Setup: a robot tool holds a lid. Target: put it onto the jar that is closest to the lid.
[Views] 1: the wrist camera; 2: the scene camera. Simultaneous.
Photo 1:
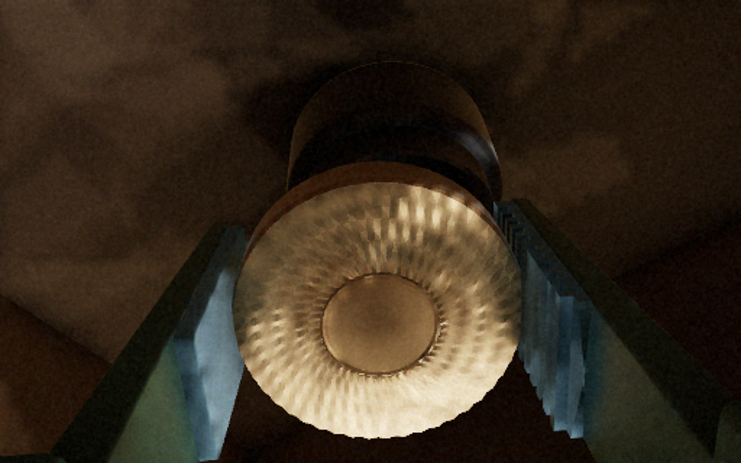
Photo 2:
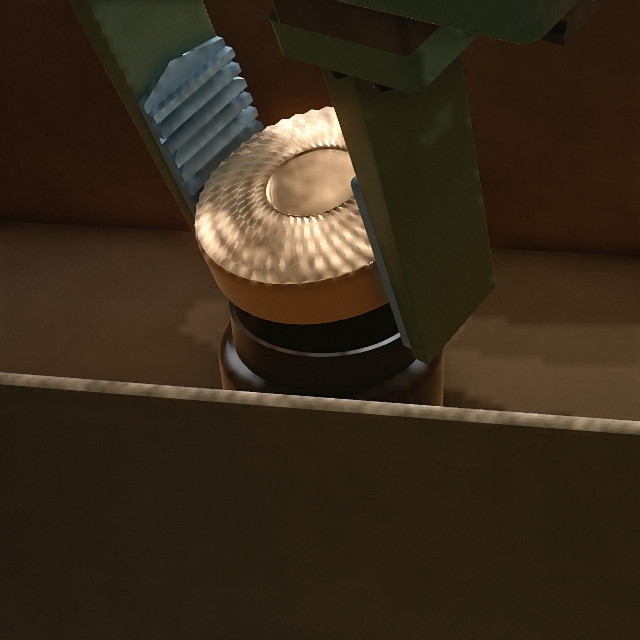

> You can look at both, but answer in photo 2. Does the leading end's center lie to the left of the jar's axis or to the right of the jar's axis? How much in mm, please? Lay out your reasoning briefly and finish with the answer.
Leading end at [331, 228], jar at [328, 295]
Gap along the axis ≈ 22.4 mm
Pushed straight on, it lands at [336, 312]
Its miss has a component of 6.8 px to the right
Scale that way ≈ 4.33 px/mm
Offset = 6.8 / 4.33 = 1.6 mm
Answer: Right, 1.6 mm
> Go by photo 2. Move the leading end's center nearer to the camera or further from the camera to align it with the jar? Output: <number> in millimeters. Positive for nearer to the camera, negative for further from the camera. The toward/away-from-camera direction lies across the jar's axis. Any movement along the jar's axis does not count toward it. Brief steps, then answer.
Photo 2: leading end at [331, 228], jar at [328, 295]
Photo 1: leading end at [376, 291], jar at [399, 235]
Let g be the gap along the axis, d the offset away from photo 2's camera, and s the offset to the right in photo 2
s ≈ 1.6 mm
In photo 2 it looks 14.5 mm out along the axis: 0.83 g + 0.56 d = 14.5
In photo 1 it looks -5.8 mm across the axis (right is positive): 0.65 d - 0.76 s = -5.8
Solving: g = 22.2 mm, d = -7.1 mm
Answer: -7.1
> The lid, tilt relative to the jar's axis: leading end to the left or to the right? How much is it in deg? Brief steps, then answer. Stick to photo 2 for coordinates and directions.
Leading end at [331, 228]
10 mm back along its center line: [319, 194]
If it were straight, that would be at [329, 186]
The difference has a component of 10.2 px to the left
At about 4.79 px/mm, that's 10.2 / 4.79 = 2.1 mm
Its rear end leans asin(2.1 / 10) = 12° that way, so its leading end points to the right
Answer: Right, 12°
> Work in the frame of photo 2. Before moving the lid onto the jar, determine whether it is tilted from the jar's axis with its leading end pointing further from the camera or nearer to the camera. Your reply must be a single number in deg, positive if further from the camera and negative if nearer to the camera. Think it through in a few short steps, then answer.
Leading end at [331, 228]
10 mm back along its center line: [319, 194]
If it were straight, that would be at [329, 186]
The difference has a component of 4.6 px nearer to the camera
At about 2.3 px/mm, that's 4.6 / 2.3 = 2.0 mm
Its rear end leans asin(2.0 / 10) = 12° that way, so its leading end points further from the camera
Answer: 12
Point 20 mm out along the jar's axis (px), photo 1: [406, 295]
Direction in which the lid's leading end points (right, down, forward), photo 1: [-0.03, -0.37, 0.93]
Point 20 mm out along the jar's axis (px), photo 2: [324, 221]
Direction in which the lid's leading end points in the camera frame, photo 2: [0.26, 0.65, 0.72]
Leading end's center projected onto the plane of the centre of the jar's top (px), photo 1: [372, 223]
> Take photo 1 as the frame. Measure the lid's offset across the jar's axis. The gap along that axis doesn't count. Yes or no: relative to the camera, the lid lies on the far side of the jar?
No
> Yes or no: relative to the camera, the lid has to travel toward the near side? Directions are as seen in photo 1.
No
